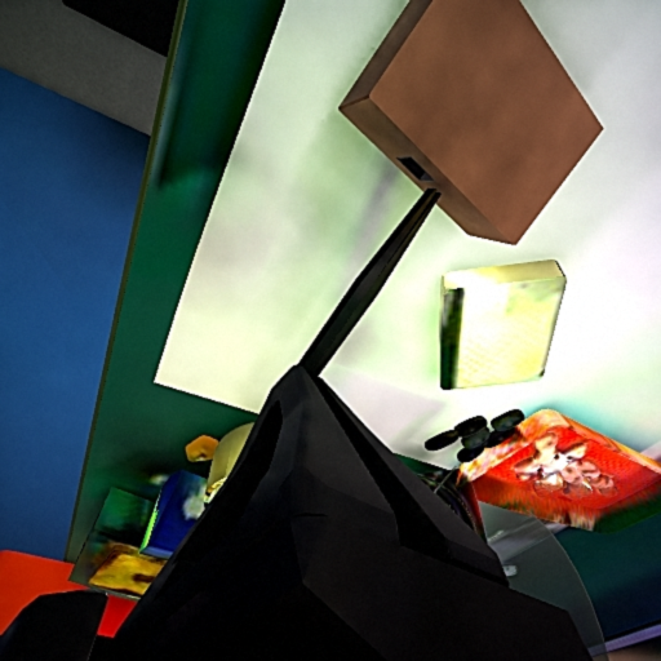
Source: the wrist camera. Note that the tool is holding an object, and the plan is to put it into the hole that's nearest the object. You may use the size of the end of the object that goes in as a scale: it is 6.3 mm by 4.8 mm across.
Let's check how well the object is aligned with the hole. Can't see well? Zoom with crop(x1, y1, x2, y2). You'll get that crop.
crop(370, 120, 520, 270)
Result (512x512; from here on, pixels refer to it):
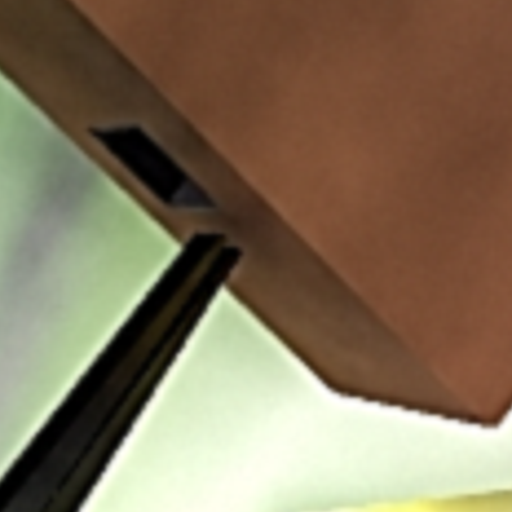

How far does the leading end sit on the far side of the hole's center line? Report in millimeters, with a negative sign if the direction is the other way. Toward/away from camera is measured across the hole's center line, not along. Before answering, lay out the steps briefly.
Leading end at (219, 241), hole at (153, 168)
Gap along the axis ≈ 1.6 mm
Pushed straight in, it lands at (230, 226)
Its miss has a component of 2.0 px away from the camera
Scale that way ≈ 3.54 px/mm
Offset = 2.0 / 3.54 = 0.6 mm
Final answer: 0.6

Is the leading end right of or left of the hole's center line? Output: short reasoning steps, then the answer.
Leading end at (219, 241), hole at (153, 168)
Gap along the axis ≈ 1.6 mm
Pushed straight in, it lands at (230, 226)
Its miss has a component of 95.7 px right
Scale that way ≈ 10.86 px/mm
Offset = 95.7 / 10.86 = 8.8 mm
Final answer: right

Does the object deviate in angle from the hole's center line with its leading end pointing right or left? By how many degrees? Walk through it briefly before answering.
Leading end at (219, 241)
20 mm back along its center line: (91, 422)
If it were straight, that would be at (90, 421)
The difference has a component of 1.3 px right
At about 10.62 px/mm, that's 1.3 / 10.62 = 0.1 mm
Its rear end leans asin(0.1 / 20) = 0° that way
Final answer: 0°
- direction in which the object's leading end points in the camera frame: [0.57, -0.81, -0.12]
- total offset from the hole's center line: 8.8 mm
